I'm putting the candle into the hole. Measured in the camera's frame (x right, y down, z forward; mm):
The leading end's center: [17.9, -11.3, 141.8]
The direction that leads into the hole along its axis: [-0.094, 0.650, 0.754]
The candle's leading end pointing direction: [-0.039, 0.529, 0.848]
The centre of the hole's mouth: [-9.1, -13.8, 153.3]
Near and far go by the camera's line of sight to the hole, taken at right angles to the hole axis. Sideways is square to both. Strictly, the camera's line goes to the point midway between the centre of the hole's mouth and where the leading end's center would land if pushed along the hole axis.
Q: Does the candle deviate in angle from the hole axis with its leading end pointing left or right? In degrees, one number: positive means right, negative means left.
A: 2
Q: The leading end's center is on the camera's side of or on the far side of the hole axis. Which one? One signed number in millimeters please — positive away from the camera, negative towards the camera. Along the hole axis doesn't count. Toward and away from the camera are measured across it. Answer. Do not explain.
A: -5.8
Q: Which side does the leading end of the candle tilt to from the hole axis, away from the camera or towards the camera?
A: away
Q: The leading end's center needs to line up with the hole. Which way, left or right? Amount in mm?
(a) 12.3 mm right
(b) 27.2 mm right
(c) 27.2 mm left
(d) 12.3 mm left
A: c
